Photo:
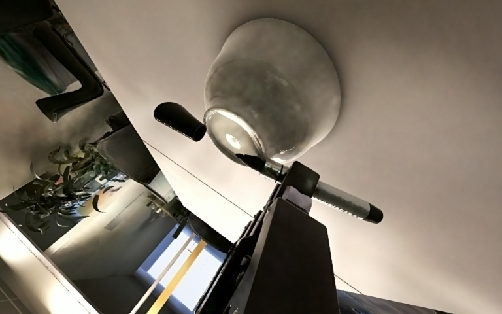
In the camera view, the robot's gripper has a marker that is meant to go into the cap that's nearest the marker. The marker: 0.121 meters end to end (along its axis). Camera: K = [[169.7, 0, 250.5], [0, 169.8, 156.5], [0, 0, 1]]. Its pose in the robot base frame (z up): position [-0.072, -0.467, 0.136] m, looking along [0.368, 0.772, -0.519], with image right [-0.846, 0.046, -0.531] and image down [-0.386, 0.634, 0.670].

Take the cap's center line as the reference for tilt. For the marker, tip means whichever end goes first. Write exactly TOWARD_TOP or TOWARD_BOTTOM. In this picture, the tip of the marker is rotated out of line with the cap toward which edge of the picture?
TOWARD_BOTTOM

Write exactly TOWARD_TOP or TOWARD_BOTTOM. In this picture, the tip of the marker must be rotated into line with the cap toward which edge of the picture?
TOWARD_TOP

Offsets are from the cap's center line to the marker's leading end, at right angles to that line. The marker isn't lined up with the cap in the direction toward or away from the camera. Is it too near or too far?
Too far

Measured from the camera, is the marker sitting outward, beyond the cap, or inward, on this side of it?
Outward

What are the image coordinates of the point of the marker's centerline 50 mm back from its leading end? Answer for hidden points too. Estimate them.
(293, 179)

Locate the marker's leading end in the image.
(235, 154)

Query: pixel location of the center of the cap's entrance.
(200, 133)

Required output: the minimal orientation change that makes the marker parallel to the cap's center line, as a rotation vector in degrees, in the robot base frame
[2, 11, 6]

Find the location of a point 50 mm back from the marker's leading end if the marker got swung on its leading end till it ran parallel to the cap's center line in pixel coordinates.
(292, 188)

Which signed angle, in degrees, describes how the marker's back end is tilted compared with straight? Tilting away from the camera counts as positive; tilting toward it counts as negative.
+11.1°

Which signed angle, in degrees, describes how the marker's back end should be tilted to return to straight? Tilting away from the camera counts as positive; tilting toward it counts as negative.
-11.1°

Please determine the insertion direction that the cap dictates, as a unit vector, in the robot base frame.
[0.98, -0.20, 0.01]

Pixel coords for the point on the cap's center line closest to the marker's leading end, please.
(234, 153)

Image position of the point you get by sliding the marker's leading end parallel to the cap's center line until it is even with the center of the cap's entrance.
(201, 134)

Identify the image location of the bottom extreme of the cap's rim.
(195, 140)

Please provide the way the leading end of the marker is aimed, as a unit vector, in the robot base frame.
[0.93, -0.29, 0.22]

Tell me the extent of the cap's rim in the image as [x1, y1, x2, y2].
[194, 125, 205, 140]
